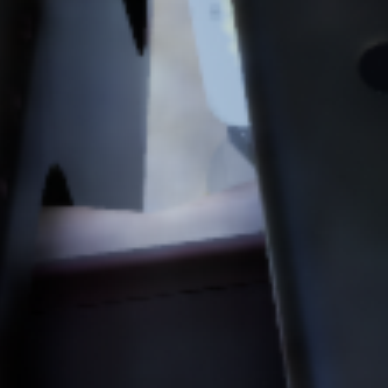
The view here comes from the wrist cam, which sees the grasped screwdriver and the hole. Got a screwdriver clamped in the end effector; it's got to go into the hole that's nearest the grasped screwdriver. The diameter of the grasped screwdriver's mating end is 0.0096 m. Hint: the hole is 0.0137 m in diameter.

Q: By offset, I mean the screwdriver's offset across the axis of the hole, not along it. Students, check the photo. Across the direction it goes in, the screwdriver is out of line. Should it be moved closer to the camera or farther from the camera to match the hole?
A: Farther

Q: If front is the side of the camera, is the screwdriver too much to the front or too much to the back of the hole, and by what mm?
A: Too much to the front, 1.0 mm.

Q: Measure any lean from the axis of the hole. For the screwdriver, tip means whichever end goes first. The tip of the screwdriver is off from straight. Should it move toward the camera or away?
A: away

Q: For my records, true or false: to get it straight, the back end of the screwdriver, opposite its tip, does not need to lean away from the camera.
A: True
